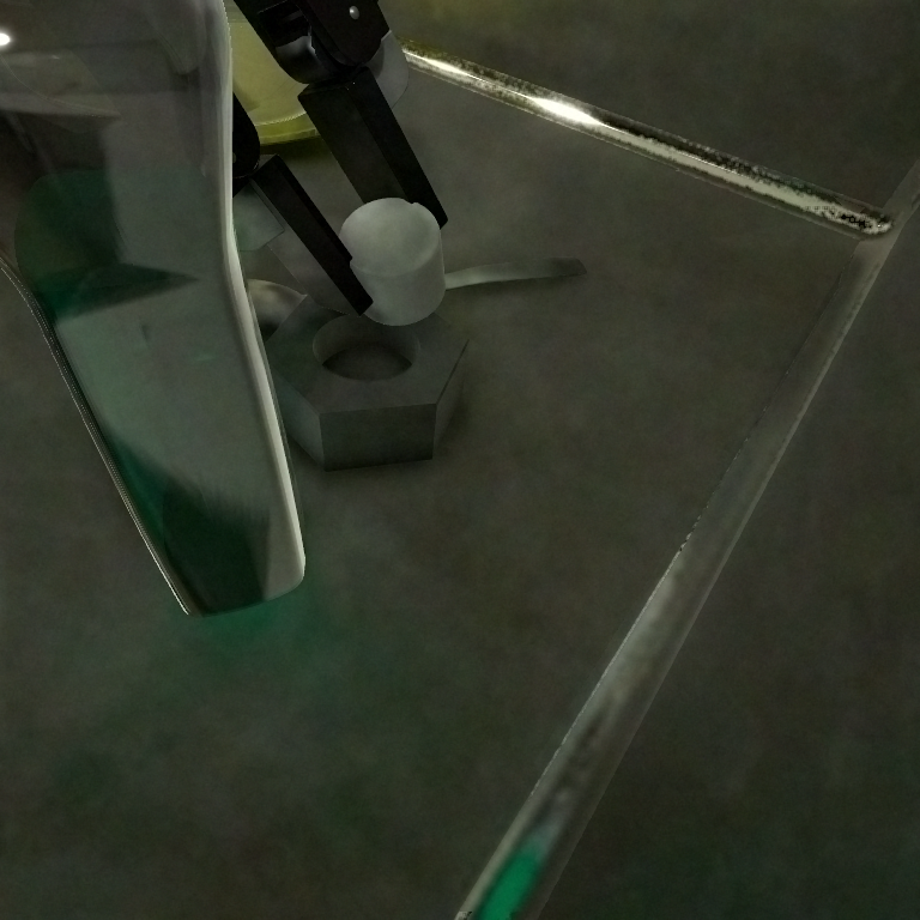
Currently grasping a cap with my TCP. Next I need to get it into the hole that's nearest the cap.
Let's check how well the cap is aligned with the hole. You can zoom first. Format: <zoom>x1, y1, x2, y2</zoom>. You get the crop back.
<zoom>300, 170, 580, 450</zoom>
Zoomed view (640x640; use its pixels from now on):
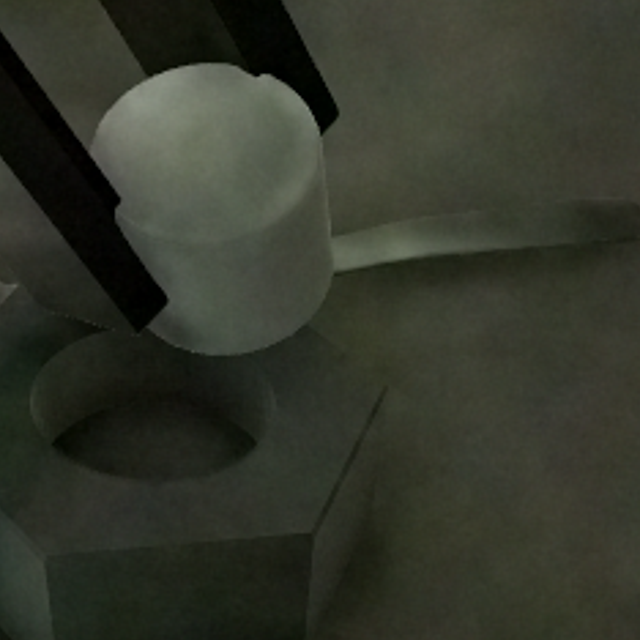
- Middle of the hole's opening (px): (154, 398)
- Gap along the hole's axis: 6.4 mm
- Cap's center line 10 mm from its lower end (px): (215, 205)
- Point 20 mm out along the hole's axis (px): (148, 231)
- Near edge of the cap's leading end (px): (235, 355)
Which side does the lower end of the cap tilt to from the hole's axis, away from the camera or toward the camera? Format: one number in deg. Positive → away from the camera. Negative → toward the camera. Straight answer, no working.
18
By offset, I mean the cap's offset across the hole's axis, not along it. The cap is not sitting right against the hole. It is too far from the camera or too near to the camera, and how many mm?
Too far from the camera, by 15.1 mm.
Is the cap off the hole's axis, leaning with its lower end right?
Yes
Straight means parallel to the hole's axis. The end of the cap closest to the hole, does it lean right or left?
It leans right.
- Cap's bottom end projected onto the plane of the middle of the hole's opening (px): (227, 316)
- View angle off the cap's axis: 39 degrees
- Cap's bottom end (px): (228, 267)
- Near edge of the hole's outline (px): (152, 480)
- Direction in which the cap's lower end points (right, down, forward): [0.04, 0.37, 0.93]
